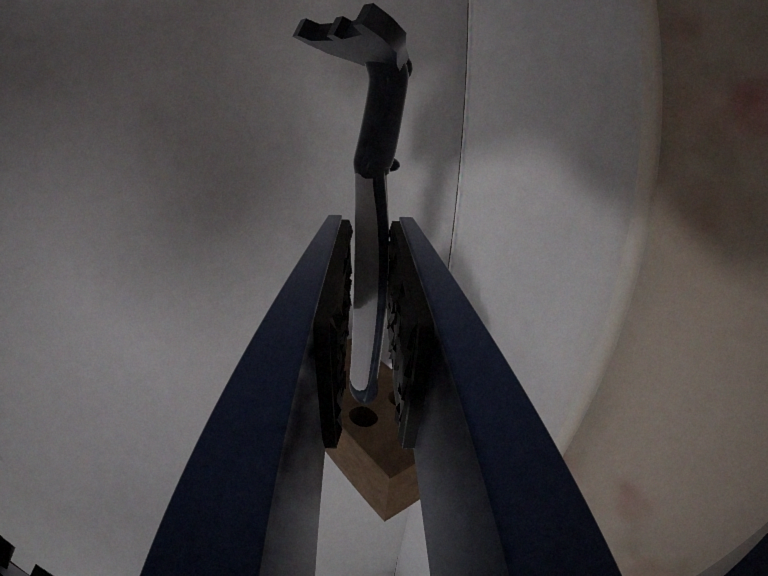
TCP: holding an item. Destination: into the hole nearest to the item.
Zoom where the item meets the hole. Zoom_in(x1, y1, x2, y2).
zoom_in(300, 290, 470, 460)
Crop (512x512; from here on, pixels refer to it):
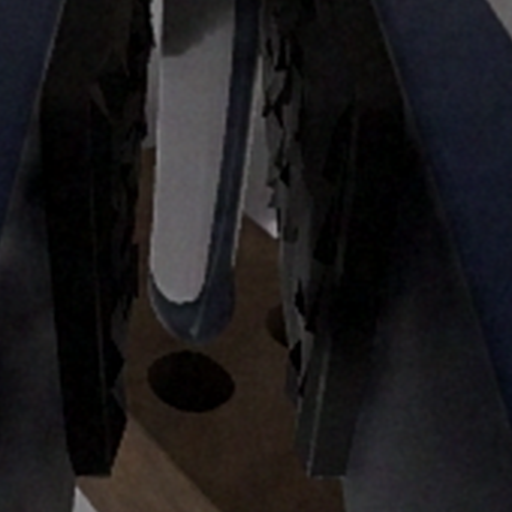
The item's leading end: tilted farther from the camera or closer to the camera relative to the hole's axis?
farther
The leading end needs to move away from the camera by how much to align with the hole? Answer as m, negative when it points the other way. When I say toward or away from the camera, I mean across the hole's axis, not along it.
0.000
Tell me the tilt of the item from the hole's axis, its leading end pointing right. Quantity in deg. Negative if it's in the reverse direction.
0
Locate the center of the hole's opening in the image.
[190, 380]
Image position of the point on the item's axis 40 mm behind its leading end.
[200, 72]
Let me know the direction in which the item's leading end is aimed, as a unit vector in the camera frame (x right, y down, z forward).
[-0.06, 0.79, 0.60]
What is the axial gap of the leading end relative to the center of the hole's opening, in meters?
0.011 m
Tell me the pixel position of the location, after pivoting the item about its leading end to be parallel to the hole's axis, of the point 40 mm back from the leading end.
[199, 15]
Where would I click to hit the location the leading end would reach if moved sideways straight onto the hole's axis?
[191, 318]
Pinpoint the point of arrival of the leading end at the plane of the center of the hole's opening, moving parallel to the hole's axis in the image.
[190, 380]
